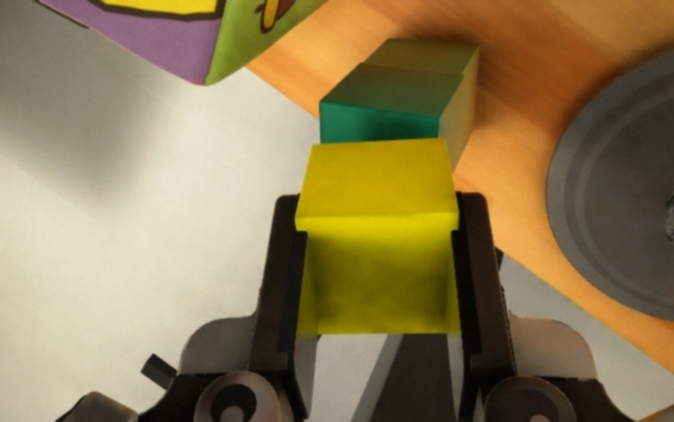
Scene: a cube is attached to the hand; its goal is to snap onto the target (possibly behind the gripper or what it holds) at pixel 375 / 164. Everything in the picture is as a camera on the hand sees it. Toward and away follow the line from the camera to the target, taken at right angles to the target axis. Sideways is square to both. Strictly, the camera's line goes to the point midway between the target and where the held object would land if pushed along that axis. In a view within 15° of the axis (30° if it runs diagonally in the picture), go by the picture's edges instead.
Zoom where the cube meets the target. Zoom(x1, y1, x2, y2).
zoom(220, 0, 560, 340)
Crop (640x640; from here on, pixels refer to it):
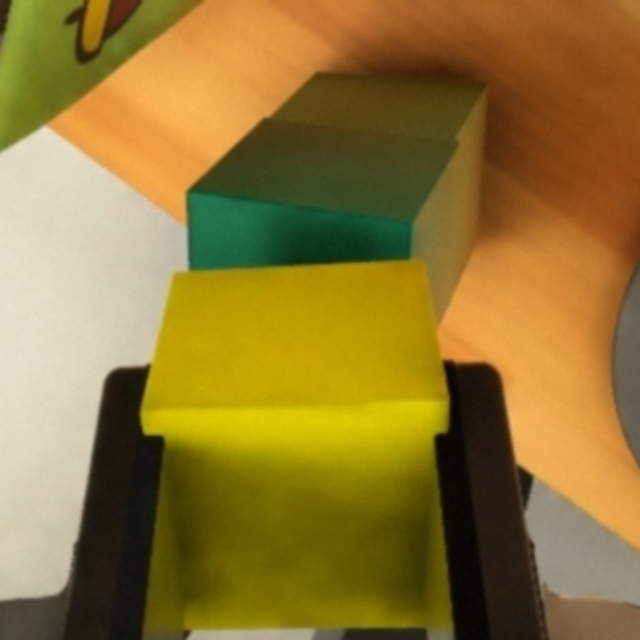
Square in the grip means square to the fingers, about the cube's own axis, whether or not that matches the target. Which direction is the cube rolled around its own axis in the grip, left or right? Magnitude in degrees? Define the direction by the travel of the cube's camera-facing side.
left, 1.1°
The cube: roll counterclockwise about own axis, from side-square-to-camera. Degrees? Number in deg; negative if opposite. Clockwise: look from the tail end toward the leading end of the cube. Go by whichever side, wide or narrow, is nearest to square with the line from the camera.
3.5
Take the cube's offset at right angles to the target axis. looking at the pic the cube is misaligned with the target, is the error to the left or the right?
to the right
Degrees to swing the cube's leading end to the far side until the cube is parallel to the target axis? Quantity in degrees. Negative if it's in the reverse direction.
-8.1
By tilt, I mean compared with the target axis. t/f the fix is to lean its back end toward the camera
false
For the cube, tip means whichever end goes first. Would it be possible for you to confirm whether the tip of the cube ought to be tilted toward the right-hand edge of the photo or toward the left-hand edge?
It ought to be tilted toward the right-hand edge.
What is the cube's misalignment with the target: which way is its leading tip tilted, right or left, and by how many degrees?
Left, 15.8 degrees
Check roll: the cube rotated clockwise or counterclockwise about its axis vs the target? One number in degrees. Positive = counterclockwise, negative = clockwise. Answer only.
4.0
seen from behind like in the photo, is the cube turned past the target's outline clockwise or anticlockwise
anticlockwise
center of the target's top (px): (291, 310)
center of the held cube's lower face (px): (302, 373)
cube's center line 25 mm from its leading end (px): (300, 504)
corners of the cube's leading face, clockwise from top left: (172, 270), (424, 258), (420, 466), (197, 471)
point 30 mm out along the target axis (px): (202, 438)
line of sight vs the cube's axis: 32.7°
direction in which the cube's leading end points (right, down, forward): [0.07, -0.56, 0.83]
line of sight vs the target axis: 33.9°
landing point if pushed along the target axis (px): (327, 332)
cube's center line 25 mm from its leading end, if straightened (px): (227, 494)
